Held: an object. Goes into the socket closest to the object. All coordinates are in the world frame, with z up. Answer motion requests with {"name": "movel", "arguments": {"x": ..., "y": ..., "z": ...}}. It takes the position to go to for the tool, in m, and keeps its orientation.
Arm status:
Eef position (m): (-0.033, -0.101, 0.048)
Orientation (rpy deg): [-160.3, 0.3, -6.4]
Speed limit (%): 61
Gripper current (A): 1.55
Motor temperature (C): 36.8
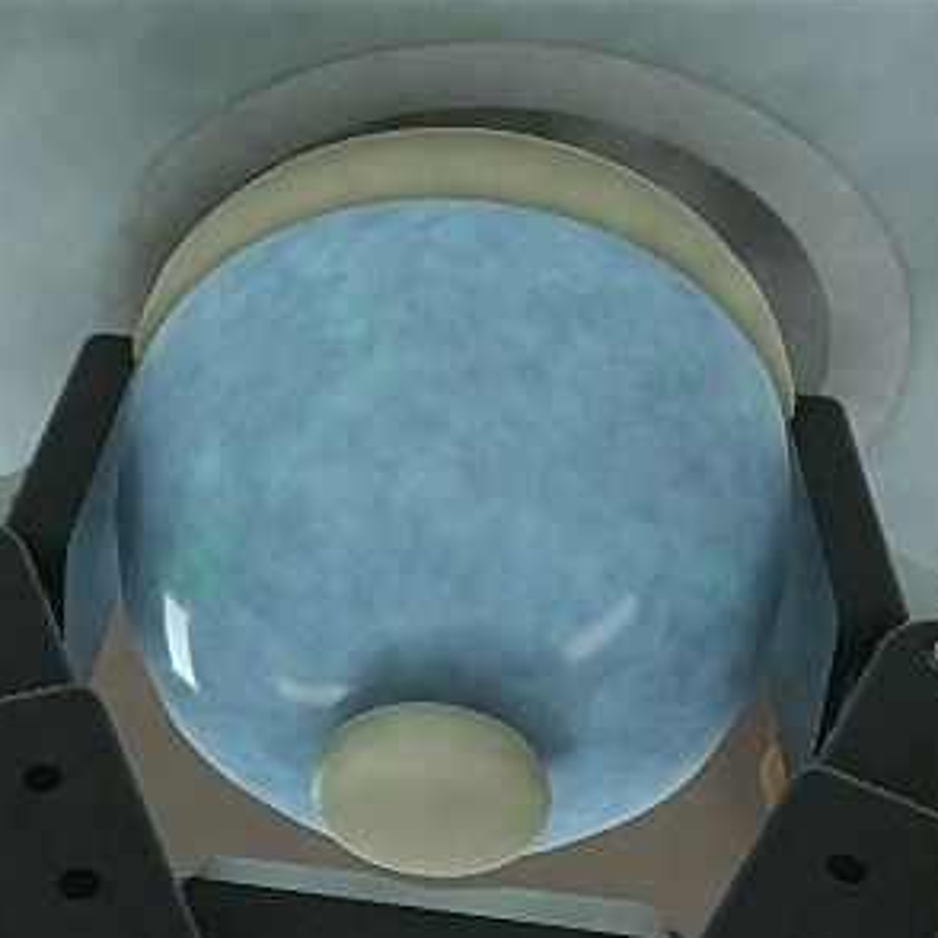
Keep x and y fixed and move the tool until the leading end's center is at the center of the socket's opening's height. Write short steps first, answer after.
Now at (-0.033, -0.101, 0.048)
Move by (0.000, 0.000, -0.004)
x: -0.033 + 0.000 = -0.033
y: -0.101 + 0.000 = -0.101
z: 0.048 - 0.004 = 0.044
Answer: {"name": "movel", "arguments": {"x": -0.033, "y": -0.101, "z": 0.044}}
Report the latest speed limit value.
61%
